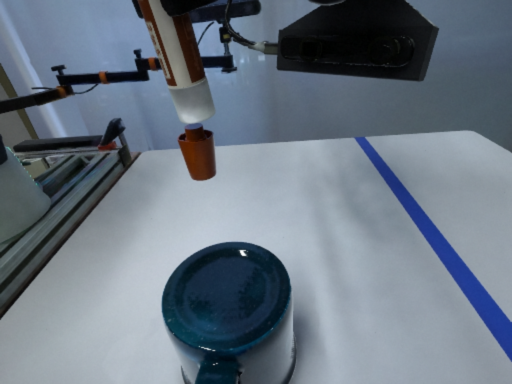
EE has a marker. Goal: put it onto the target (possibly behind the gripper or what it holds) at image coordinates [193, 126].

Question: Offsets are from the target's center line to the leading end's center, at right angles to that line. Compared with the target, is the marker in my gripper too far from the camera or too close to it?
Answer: It's too close to the camera.

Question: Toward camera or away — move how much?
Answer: 3 mm away from the camera.

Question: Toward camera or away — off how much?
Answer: 3 mm toward the camera.

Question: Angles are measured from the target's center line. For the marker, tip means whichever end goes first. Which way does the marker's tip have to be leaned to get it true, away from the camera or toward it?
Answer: Toward

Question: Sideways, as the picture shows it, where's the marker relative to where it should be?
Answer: Too far right

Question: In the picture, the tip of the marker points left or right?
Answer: right

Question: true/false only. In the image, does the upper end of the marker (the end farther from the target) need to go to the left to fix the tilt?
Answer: false
